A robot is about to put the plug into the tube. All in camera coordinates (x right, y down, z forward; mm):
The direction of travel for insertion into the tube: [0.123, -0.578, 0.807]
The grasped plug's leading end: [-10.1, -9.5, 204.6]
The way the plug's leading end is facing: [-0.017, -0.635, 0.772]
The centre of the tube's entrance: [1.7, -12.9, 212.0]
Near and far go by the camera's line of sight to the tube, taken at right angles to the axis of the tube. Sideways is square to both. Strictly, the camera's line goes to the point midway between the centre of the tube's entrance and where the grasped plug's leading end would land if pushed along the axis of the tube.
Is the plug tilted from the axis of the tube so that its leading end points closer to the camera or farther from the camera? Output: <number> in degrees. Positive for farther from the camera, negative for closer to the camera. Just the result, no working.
-2

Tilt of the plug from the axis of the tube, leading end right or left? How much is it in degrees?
left, 9 degrees

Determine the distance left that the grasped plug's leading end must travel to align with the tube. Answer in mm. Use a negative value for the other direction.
-10.8
